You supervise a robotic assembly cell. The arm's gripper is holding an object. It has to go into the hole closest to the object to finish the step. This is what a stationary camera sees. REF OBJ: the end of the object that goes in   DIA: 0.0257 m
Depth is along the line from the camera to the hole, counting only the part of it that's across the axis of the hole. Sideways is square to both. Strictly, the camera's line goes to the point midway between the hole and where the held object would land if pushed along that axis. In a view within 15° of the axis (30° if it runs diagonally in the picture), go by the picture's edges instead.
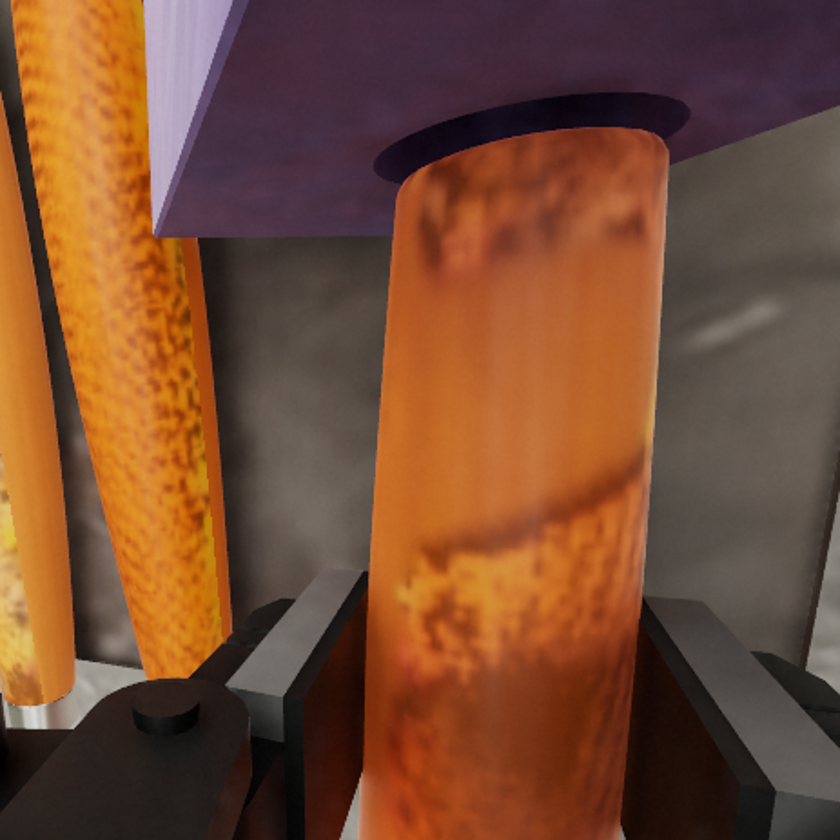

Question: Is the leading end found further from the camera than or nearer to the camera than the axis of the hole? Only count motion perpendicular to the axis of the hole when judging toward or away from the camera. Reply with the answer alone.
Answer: nearer
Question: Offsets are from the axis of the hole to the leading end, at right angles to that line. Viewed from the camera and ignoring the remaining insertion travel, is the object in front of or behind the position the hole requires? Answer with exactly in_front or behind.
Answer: in_front
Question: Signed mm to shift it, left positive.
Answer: 0.7 mm
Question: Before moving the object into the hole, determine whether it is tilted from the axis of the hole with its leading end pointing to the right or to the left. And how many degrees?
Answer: left, 1.0 deg
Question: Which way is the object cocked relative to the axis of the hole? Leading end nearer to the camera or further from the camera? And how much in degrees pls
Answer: further, 0.2 deg
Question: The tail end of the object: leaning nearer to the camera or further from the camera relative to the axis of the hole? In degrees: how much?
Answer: nearer, 0.2 deg
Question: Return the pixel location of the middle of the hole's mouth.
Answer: [515, 150]
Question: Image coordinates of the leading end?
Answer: [521, 164]
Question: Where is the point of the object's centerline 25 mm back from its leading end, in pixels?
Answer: [504, 426]
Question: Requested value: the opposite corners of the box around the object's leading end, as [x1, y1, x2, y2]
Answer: [397, 117, 670, 197]
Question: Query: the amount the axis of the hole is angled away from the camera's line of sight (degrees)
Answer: 75.6 deg
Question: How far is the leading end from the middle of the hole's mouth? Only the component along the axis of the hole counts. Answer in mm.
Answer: 2.4 mm
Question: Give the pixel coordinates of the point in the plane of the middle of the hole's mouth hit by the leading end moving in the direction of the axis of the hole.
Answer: [523, 136]
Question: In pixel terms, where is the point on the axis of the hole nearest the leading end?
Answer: [513, 176]
